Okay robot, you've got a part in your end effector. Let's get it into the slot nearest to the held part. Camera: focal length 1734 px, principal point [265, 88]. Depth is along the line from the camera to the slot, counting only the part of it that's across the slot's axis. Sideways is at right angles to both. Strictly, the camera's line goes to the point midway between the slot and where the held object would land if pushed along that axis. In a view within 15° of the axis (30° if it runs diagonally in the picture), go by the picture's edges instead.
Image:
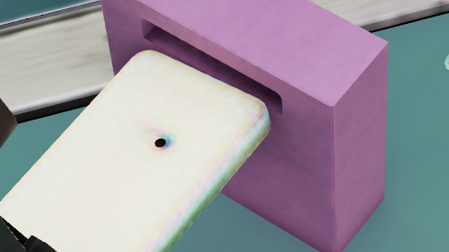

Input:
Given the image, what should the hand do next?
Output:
Roll the part 7.0° clockwise, as seen from its tail end. Shift the part 2.8 mm to the left and 6.6 mm nearer to the camera. Then push it straight in.

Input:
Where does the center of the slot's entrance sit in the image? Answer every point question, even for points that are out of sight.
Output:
[210, 65]

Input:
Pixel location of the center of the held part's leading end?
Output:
[209, 80]

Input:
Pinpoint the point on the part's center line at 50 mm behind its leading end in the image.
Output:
[104, 200]

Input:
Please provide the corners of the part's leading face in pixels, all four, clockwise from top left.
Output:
[148, 44], [269, 100], [273, 117], [153, 61]

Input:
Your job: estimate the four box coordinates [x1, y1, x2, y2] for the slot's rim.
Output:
[140, 16, 282, 115]

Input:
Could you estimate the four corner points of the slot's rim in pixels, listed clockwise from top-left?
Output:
[140, 16], [281, 95], [282, 115], [143, 37]

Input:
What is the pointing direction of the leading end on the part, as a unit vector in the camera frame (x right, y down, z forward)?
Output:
[0.58, -0.68, 0.45]

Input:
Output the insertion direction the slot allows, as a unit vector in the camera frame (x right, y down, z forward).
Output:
[0.59, -0.66, 0.47]

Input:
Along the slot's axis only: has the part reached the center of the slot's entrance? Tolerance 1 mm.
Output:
Yes

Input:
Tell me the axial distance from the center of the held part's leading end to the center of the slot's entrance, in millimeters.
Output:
0.5 mm

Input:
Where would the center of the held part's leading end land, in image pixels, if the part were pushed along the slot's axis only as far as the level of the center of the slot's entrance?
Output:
[210, 79]
